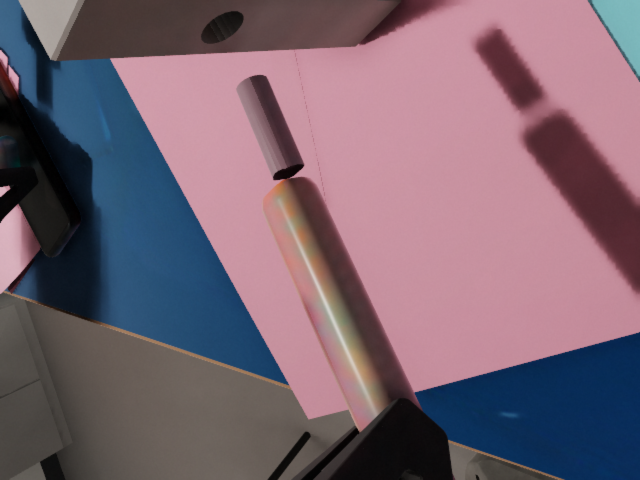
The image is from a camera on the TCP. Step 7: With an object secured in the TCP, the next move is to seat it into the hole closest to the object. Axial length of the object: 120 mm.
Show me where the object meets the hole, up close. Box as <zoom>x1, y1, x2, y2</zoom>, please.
<zoom>70, 0, 330, 260</zoom>
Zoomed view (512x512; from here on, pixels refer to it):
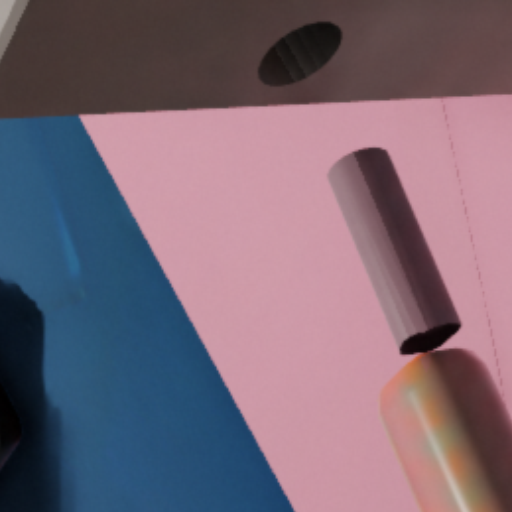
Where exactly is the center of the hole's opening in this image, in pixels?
(300, 54)
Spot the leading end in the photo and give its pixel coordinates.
(358, 166)
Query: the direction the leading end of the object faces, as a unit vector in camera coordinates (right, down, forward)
[-0.40, -0.89, 0.21]
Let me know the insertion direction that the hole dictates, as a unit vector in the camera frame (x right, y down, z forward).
[-0.50, -0.86, 0.09]
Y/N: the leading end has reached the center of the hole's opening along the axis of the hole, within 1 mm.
No
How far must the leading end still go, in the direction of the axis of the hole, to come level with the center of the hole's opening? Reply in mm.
13.5 mm
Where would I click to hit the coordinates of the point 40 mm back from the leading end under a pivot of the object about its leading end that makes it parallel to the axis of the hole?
(507, 425)
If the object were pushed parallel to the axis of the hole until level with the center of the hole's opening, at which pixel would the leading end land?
(309, 81)
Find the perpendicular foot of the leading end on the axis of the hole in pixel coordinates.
(351, 143)
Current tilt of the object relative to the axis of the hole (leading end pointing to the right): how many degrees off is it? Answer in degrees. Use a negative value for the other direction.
+5
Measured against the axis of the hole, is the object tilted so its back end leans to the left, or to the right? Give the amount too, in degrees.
Left, 5°
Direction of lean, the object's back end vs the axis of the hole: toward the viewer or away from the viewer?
Toward
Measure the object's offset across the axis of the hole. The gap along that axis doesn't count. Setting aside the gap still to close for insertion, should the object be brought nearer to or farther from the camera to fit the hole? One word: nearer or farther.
nearer
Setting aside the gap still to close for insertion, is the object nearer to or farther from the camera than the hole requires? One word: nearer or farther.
farther
